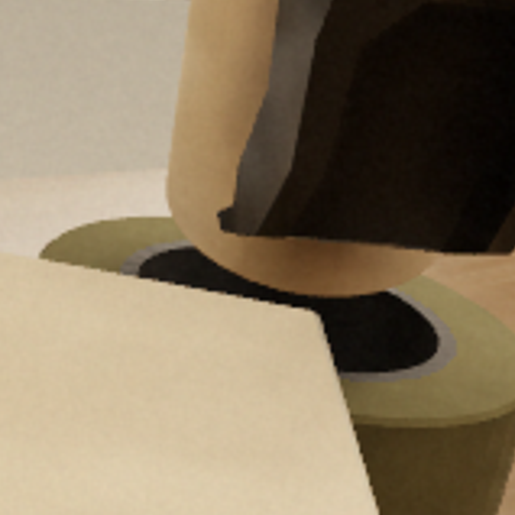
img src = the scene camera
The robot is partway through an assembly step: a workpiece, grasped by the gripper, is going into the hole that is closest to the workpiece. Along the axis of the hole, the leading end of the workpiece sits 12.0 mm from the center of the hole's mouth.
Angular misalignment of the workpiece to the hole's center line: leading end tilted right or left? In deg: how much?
right, 2°
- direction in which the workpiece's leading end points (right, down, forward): [-0.13, 0.80, 0.59]
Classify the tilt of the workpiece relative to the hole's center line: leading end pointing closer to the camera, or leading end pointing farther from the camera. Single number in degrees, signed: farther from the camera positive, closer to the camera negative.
20
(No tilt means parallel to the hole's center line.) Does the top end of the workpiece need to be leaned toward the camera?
No
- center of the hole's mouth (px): (288, 304)
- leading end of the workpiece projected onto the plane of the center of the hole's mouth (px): (280, 315)
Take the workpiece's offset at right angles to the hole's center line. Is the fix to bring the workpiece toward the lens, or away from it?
Away from the lens, 4 mm.
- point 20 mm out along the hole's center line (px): (333, 118)
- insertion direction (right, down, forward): [-0.21, 0.93, 0.28]
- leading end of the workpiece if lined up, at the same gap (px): (315, 194)
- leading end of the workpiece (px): (307, 203)
